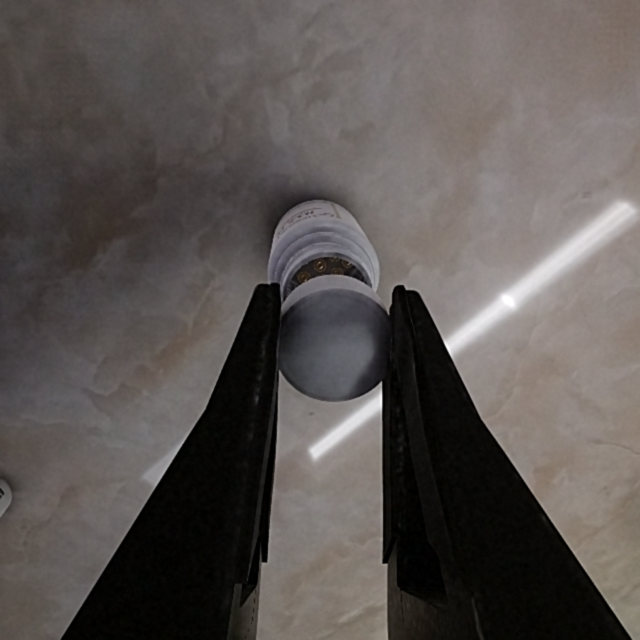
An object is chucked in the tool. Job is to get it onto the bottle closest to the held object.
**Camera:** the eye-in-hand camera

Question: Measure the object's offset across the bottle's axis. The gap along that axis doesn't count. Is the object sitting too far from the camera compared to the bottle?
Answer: Yes

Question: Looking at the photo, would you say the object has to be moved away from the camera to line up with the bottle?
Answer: No

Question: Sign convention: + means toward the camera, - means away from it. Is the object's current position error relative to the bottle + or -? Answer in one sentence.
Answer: The error is -.

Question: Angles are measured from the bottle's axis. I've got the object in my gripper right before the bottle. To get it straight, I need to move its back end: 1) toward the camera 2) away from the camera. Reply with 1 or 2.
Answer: 2

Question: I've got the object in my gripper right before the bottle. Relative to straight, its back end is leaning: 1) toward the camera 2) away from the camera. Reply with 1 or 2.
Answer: 1
